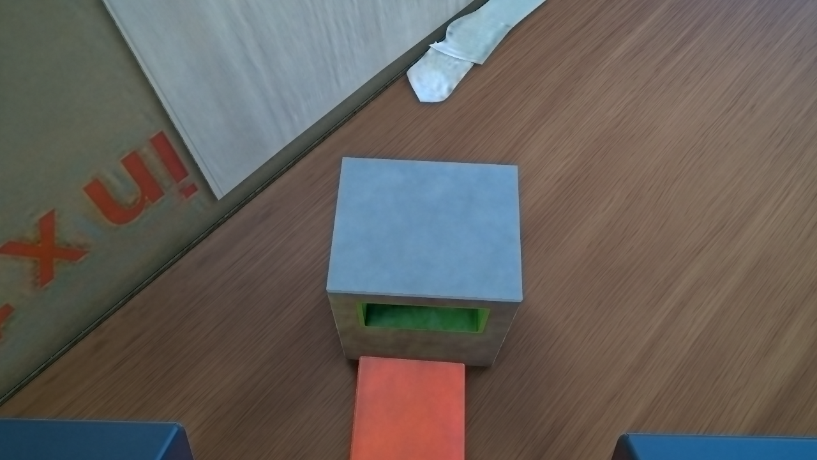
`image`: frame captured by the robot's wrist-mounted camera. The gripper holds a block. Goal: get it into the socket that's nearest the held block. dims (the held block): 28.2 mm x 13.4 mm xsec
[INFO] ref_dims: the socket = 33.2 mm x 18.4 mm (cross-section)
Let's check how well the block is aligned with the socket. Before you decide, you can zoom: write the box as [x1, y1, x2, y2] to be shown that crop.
[290, 180, 570, 460]
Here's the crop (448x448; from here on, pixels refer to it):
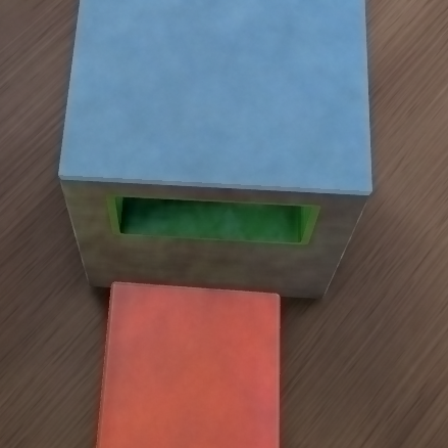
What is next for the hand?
Turn the block 4 degrees anticlockwise, as seen from its back end. Move the block 2.6 mm to the right and 3.0 mm toward the viewer. Then guide it straight in.
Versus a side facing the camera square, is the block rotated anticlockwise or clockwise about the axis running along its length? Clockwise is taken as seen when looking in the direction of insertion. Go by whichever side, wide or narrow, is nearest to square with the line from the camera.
clockwise
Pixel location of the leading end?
(193, 298)
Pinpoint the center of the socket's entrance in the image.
(211, 220)
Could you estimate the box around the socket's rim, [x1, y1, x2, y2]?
[114, 196, 312, 243]
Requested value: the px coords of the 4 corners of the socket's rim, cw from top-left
(114, 196), (312, 206), (300, 243), (120, 233)
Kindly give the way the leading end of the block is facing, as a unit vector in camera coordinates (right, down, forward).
[0.05, -0.87, 0.49]
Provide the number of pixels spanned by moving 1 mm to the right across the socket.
5.7
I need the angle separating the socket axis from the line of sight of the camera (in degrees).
70
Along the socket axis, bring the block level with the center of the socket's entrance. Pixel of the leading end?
(196, 226)
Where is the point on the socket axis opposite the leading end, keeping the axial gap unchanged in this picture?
(208, 294)
